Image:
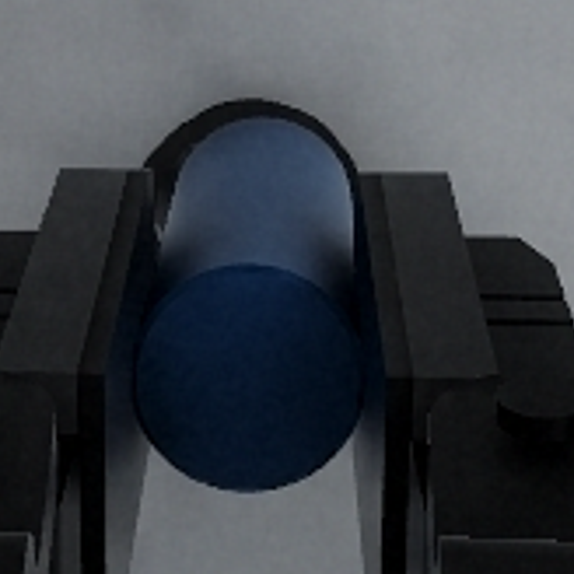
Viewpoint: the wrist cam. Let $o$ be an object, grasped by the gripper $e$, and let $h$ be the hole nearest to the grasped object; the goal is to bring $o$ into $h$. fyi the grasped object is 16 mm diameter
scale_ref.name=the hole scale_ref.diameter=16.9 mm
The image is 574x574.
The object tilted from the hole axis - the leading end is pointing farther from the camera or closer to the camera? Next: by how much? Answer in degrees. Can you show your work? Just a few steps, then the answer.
Leading end at (263, 202)
30 mm back along its center line: (254, 297)
If it were straight, that would be at (322, 349)
The difference has a component of 69.0 px closer to the camera
At about 11.71 px/mm, that's 69.0 / 11.71 = 5.9 mm
Its tail end leans asin(5.9 / 30) = 11° that way, so its leading end points farther from the camera
So: 11° farther

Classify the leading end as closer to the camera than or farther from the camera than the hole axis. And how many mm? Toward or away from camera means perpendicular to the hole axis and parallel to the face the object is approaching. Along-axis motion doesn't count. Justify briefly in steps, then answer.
Leading end at (263, 202), hole at (246, 211)
Gap along the axis ≈ 5.2 mm
Pushed straight in, it lands at (254, 181)
Its miss has a component of 24.9 px closer to the camera
Scale that way ≈ 9.88 px/mm
Offset = 24.9 / 9.88 = 2.5 mm
So: 2.5 mm closer

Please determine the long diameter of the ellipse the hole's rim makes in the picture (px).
184

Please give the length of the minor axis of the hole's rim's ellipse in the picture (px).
167

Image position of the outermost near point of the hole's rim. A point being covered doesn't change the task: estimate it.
(214, 131)

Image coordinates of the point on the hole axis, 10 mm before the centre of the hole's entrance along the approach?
(263, 254)

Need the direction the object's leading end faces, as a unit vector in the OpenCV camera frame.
[0.00, -0.15, 0.99]

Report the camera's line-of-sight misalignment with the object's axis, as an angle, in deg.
14

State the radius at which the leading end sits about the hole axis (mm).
3.0
